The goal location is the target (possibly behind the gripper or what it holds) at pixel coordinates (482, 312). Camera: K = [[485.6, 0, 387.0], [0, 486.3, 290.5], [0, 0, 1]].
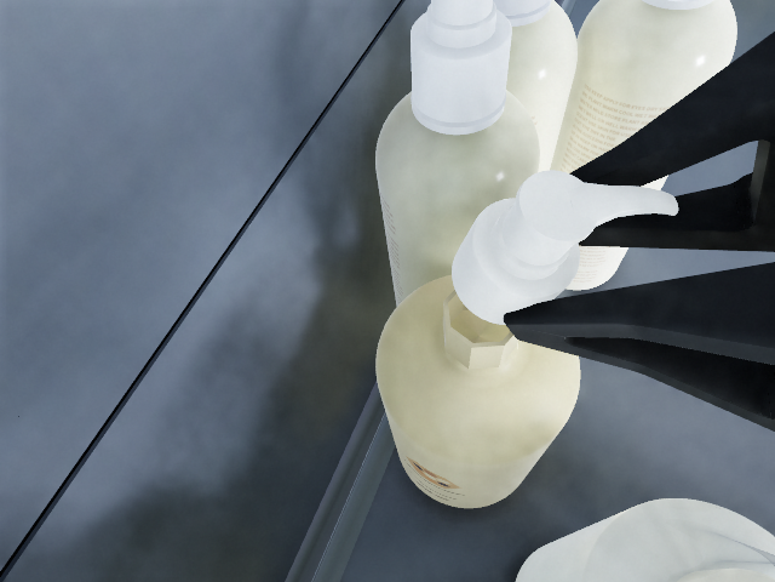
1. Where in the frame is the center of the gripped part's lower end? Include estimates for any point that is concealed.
(501,276)
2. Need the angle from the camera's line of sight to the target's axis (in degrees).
29°
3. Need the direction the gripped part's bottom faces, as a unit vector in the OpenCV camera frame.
[-0.10, 0.37, 0.93]
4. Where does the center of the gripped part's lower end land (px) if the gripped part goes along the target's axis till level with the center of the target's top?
(499,288)
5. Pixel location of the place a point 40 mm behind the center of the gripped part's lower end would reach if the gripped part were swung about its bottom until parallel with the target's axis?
(520,178)
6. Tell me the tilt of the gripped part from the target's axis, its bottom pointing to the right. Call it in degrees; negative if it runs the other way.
-13
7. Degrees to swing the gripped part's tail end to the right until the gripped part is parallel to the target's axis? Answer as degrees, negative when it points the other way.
-13
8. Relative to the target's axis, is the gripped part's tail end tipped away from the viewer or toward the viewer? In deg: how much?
toward, 7°
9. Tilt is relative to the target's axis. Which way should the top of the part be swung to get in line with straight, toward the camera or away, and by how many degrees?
Away from the camera, 7°
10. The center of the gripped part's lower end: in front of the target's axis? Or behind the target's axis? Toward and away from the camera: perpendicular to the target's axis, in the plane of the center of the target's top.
behind
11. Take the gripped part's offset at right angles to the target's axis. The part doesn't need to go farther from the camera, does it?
No, it doesn't.
